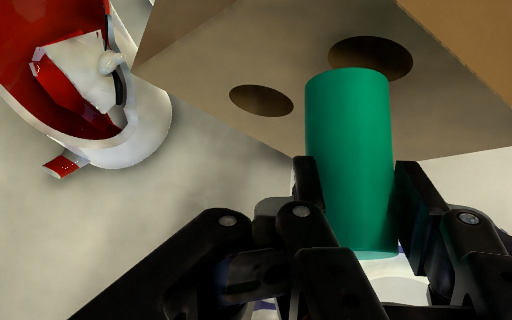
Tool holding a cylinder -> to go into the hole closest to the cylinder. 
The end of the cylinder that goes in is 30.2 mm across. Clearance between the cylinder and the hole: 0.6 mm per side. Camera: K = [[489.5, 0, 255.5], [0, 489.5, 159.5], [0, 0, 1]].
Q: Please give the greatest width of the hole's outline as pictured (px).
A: 86 px
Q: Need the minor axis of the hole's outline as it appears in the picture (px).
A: 47 px
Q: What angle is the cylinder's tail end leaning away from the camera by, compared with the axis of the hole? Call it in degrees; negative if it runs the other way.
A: 4.5
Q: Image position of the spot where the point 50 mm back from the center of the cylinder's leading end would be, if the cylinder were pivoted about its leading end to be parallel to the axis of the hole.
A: (322, 216)
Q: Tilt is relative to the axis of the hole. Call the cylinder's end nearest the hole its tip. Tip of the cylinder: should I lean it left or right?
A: Right.
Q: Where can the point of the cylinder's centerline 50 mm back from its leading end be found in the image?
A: (351, 222)
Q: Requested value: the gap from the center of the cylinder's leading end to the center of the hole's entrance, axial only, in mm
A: 13.6 mm
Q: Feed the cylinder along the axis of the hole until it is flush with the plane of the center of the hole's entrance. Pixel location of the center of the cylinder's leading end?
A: (351, 54)
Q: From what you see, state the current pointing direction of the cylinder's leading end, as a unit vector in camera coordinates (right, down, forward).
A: [0.01, -0.96, 0.29]
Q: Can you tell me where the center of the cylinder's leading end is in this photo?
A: (345, 85)
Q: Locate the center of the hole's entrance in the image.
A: (369, 61)
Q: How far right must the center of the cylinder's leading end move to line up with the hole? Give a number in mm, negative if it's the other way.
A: 7.1
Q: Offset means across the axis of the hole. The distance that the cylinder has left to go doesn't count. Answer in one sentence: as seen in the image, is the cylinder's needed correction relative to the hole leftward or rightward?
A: Its needed correction is rightward.
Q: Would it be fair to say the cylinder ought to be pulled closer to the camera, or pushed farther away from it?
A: pushed
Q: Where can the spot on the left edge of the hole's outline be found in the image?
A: (327, 56)
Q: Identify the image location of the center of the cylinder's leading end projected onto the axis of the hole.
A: (364, 92)
